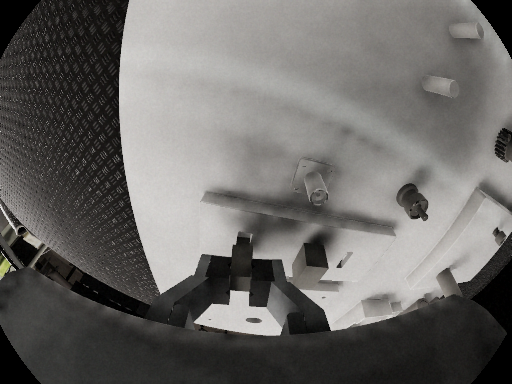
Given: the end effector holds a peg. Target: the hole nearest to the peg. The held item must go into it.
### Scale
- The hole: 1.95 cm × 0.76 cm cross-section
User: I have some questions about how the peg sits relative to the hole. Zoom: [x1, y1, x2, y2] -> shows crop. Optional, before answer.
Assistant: [190, 210, 290, 310]
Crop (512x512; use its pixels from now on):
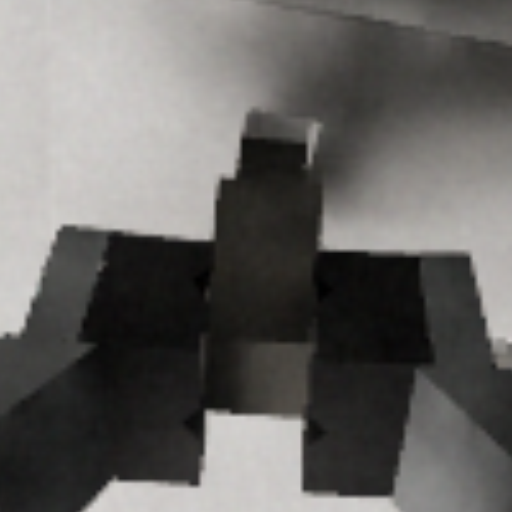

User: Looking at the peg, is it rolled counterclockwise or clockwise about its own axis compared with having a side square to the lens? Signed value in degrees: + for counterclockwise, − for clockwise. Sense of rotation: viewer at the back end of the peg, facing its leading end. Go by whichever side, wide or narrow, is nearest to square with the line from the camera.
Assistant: +1

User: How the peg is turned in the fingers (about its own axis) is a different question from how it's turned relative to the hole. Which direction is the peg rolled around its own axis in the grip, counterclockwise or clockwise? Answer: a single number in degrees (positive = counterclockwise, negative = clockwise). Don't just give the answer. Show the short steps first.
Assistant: Across its leading end, its midline runs from (237, 208) to (301, 213)
Square in the fingers, that would run from (237, 208) to (301, 213)
So it's rolled about 0°
=> 0

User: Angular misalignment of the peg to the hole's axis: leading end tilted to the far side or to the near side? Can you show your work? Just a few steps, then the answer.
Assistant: If it were straight, the peg would be seen about 51° from end-on
It's seen about 36° from end-on
Its back end leans 51 - 36 = 15° to the near side, so its leading end points to the far side
=> Far side
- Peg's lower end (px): (269, 210)
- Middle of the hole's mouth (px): (270, 177)
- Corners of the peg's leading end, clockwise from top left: (241, 137), (307, 142), (295, 277), (234, 273)
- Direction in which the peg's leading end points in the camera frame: [-0.01, -0.33, 0.94]
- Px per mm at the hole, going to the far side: 6.0
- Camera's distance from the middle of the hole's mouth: 11.2 cm
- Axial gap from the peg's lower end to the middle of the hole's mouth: 3.4 mm
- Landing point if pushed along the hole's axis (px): (273, 187)
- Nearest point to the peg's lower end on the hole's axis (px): (266, 200)
